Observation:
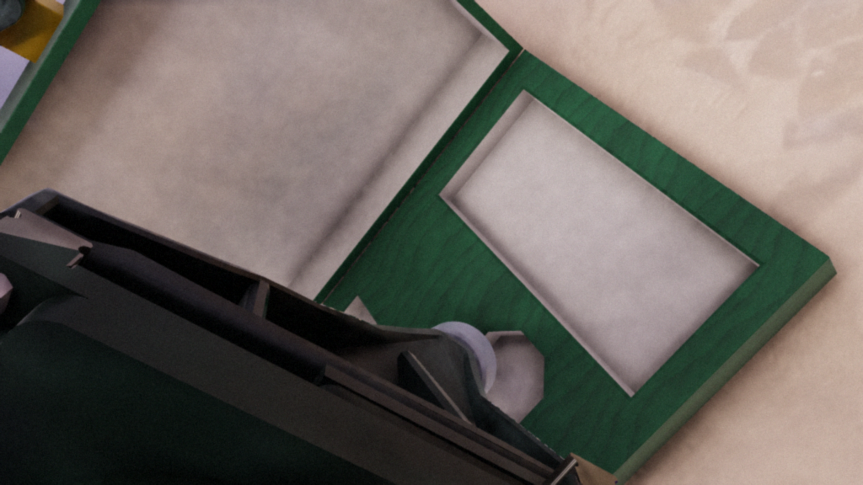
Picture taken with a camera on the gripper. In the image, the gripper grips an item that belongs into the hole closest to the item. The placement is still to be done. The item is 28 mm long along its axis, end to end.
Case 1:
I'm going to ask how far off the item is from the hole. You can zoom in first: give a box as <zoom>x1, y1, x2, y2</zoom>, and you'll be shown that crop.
<zoom>380, 255, 610, 485</zoom>
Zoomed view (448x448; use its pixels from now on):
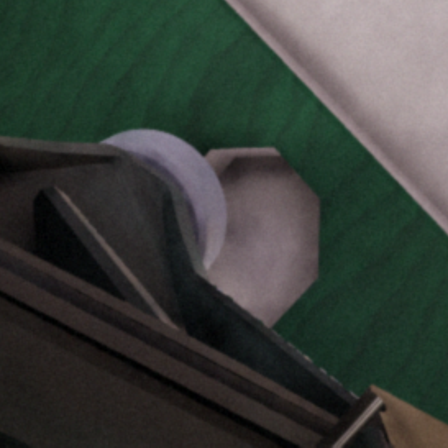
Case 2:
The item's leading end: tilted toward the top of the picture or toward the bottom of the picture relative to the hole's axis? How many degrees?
17.7° up
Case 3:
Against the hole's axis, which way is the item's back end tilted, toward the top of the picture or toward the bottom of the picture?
Down
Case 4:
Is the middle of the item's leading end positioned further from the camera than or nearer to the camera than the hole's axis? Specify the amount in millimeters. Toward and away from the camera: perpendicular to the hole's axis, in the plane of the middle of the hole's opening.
9 mm further
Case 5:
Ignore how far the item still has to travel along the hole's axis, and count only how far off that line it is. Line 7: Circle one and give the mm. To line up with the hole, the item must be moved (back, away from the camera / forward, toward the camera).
Forward, toward the camera, 9 mm
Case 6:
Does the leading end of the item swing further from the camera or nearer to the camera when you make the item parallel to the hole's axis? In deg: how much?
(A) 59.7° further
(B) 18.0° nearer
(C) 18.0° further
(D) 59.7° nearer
B
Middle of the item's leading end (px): (150, 208)
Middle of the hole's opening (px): (235, 236)
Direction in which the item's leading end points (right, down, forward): [0.37, -0.07, 0.93]
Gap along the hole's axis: 12 mm
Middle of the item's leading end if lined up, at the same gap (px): (196, 228)
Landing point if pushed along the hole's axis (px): (189, 217)
